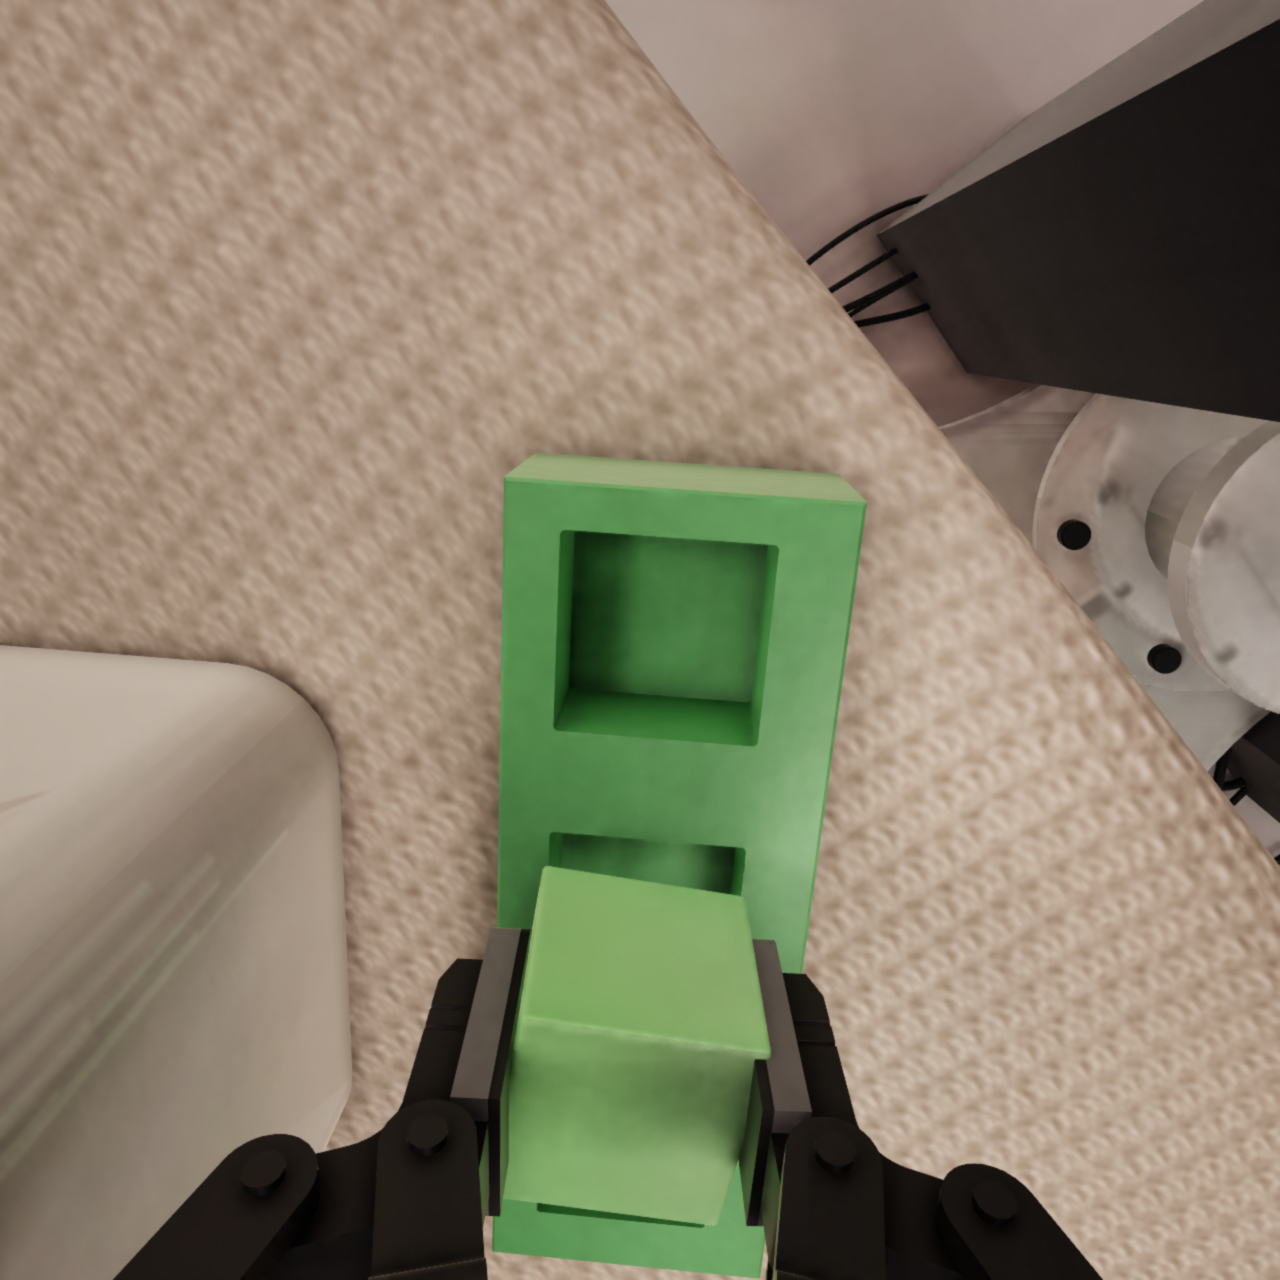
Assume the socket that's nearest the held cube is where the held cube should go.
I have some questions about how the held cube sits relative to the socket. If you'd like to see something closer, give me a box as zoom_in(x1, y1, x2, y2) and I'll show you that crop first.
zoom_in(330, 710, 890, 1270)
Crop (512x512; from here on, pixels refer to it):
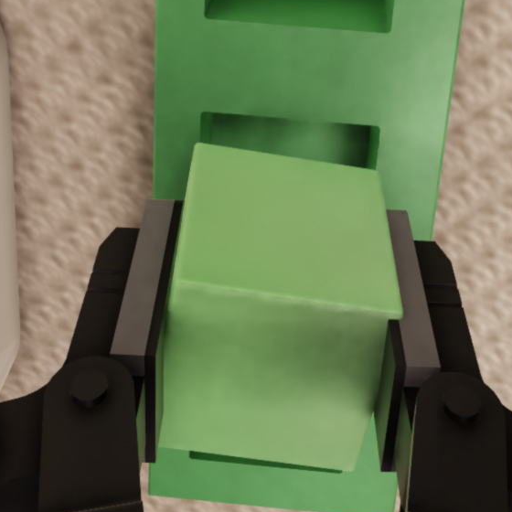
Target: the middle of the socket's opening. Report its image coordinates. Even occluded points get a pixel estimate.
(284, 195)
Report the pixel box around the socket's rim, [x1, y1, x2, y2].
[195, 111, 380, 275]
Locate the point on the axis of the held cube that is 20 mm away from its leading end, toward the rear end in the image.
(270, 306)
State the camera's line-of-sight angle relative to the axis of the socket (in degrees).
35
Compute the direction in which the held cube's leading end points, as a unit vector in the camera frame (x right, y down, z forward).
[0.00, -0.37, 0.93]
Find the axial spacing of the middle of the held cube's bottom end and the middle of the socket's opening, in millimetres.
14.7
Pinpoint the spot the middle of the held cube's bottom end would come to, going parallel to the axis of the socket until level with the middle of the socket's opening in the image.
(276, 185)
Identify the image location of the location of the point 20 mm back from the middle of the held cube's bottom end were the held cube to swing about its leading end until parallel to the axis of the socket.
(263, 300)
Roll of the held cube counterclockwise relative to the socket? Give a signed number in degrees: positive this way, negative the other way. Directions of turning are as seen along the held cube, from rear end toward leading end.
-7
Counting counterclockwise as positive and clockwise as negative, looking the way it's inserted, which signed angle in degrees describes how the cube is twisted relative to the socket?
-7°
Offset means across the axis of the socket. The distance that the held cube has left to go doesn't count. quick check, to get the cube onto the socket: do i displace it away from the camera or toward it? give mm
away from the camera, 2.3 mm
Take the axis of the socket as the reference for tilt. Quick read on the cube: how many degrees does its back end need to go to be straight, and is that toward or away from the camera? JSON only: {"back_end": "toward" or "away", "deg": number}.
{"back_end": "toward", "deg": 3}
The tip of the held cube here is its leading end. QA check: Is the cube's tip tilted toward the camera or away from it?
The tip is tilted 3° toward the camera.
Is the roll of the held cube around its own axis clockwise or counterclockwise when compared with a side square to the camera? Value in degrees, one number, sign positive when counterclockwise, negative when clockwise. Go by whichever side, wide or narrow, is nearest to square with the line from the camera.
-10
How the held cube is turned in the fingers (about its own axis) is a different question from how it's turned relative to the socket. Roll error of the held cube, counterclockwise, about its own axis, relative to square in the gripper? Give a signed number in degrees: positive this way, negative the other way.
-7
